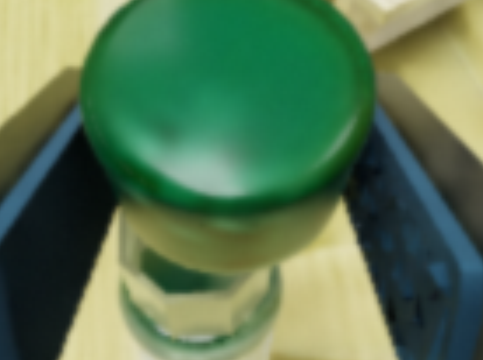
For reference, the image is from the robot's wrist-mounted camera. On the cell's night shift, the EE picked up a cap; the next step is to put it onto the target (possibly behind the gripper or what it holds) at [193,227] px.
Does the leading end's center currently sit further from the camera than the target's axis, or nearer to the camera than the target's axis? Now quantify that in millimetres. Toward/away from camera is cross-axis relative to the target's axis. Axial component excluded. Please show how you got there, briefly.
Leading end at (229, 164), target at (193, 227)
Gap along the axis ≈ 19.9 mm
Pushed straight on, it lands at (228, 225)
Its miss has a component of 0.5 px further from the camera
Scale that way ≈ 5.02 px/mm
Offset = 0.5 / 5.02 = 0.1 mm
Final answer: 0.1 mm further
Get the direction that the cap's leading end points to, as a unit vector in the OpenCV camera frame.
[0.00, 0.47, 0.88]
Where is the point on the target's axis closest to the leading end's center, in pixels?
(187, 167)
